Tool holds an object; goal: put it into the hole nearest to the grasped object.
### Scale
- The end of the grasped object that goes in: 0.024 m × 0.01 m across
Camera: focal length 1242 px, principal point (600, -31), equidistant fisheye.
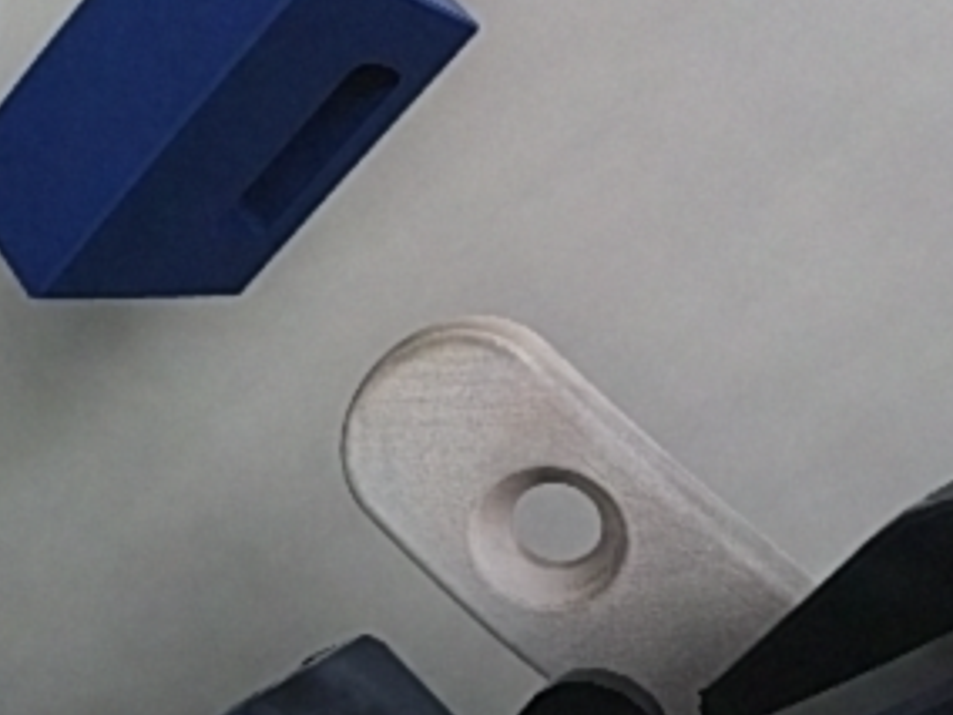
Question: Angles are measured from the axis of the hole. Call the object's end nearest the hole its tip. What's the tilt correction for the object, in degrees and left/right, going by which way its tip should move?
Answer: 3° right

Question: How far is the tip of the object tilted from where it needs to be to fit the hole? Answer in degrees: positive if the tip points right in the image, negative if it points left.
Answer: -3°

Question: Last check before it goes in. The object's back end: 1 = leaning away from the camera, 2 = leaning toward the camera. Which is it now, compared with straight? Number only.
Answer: 1

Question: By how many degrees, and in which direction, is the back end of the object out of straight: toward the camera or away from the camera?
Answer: 9°, away from the camera

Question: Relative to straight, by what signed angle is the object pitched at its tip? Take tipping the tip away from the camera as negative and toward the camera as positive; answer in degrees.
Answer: +9°

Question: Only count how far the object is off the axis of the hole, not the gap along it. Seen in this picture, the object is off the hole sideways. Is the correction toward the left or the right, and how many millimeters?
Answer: Toward the right, 7.5 mm

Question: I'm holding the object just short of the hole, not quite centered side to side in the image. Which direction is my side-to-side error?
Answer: Leftward.
